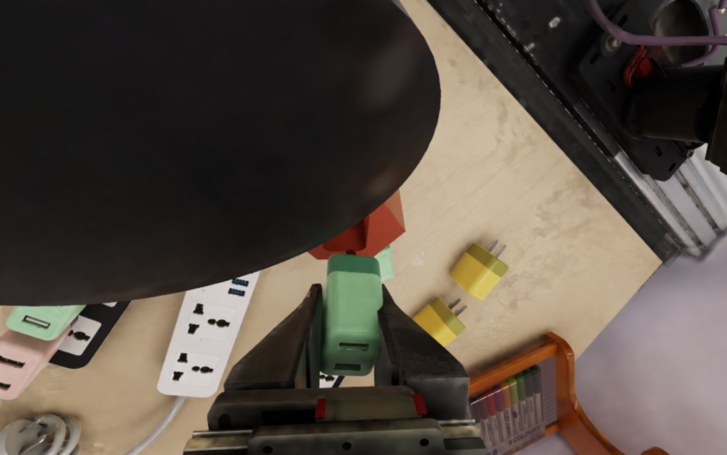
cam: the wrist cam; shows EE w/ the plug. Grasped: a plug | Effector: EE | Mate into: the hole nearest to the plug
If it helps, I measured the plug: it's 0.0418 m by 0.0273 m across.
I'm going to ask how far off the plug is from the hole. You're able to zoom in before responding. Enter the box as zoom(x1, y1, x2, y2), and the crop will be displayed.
zoom(230, 140, 520, 430)
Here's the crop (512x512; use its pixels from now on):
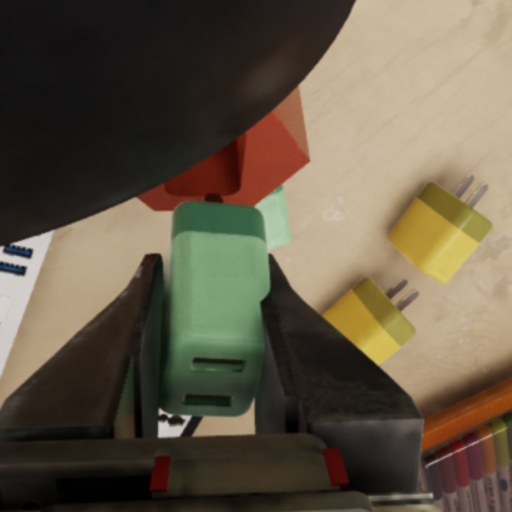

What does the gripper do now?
Swing the plug's back end 14 deg further from the camera, pivoting on its leading end. Roll it 7 deg anticlockwise, as seen from its back end. Move the plug 2 mm to the left and 4 mm nearer to the camera. Then push it straight in.

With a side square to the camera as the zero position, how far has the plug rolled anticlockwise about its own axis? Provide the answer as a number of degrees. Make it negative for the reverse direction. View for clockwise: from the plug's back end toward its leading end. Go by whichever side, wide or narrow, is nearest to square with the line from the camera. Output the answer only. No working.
-9

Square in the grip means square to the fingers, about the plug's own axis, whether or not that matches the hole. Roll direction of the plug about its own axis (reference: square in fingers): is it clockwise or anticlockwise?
Clockwise

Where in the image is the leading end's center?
(210,208)

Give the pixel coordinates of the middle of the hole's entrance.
(203,163)

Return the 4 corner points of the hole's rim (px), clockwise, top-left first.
(158,125), (247,125), (239,195), (164,196)

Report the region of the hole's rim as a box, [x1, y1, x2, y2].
[158, 125, 247, 196]

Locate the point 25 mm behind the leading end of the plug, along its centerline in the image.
(211,267)

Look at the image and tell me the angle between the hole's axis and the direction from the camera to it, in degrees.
55

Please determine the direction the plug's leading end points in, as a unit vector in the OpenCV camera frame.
[-0.04, -0.65, 0.76]

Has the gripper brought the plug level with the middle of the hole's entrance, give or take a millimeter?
No

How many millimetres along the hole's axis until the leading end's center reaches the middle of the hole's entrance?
15 mm

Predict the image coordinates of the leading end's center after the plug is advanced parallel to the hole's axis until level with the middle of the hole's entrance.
(209,169)

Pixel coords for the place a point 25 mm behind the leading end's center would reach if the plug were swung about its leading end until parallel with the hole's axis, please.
(212,278)
